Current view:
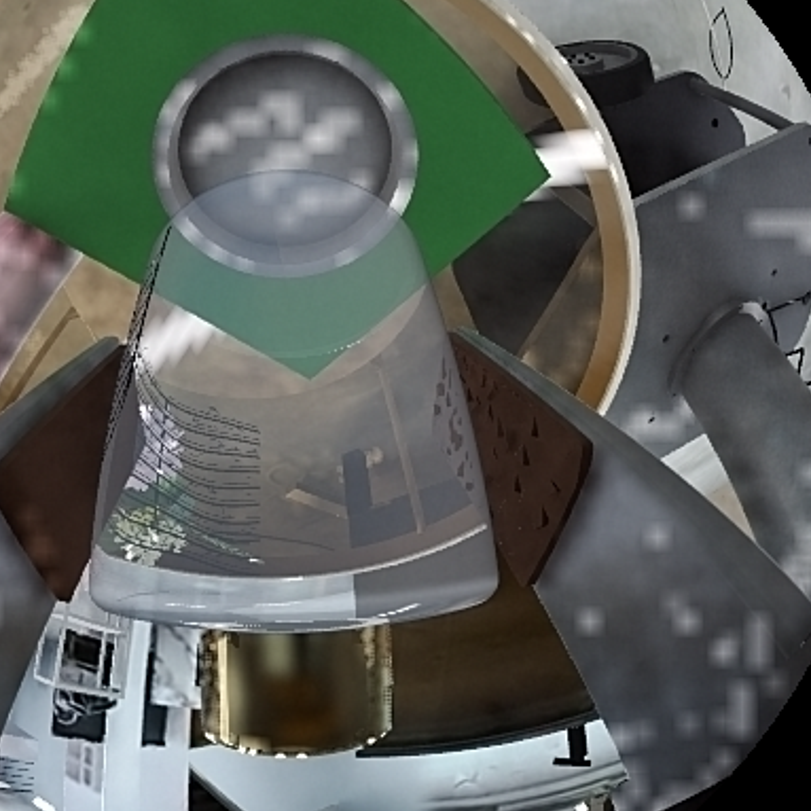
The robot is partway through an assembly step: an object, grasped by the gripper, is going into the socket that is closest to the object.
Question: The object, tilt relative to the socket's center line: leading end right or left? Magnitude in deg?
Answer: 1 degree left

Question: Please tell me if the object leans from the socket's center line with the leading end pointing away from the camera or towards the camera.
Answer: towards

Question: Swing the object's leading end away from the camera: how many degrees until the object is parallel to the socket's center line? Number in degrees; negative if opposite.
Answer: 12

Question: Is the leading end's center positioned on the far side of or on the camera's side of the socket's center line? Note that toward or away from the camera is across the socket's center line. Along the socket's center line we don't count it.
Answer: far side

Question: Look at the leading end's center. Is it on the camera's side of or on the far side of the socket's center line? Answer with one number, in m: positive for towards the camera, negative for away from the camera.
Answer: -0.0206

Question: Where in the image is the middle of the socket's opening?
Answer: (284, 165)

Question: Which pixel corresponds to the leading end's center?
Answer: (286, 281)

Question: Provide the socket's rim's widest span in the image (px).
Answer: 234

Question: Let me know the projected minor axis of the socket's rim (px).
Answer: 213

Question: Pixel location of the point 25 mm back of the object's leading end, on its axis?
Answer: (288, 367)

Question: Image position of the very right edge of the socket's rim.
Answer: (400, 173)

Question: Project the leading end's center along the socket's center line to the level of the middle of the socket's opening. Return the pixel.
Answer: (286, 228)

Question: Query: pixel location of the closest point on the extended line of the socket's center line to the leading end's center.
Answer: (282, 204)
